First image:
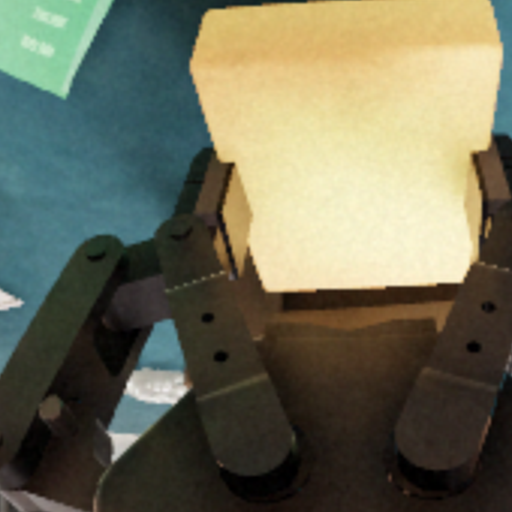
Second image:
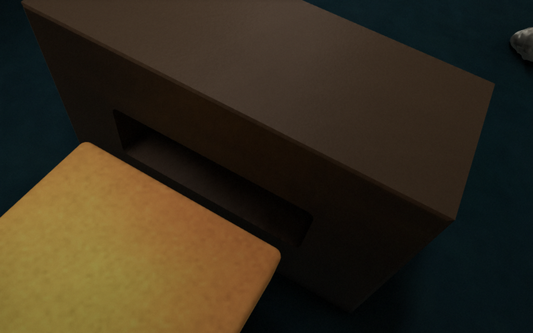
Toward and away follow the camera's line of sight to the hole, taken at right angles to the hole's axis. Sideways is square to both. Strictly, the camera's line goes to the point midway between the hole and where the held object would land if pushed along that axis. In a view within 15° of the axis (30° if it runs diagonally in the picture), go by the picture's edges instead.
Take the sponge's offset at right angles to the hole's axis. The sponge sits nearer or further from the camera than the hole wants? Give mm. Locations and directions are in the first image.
Nearer, 2 mm.
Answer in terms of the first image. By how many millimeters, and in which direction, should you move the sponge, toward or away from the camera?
2 mm away from the camera
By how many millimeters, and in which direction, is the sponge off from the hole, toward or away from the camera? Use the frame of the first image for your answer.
2 mm toward the camera
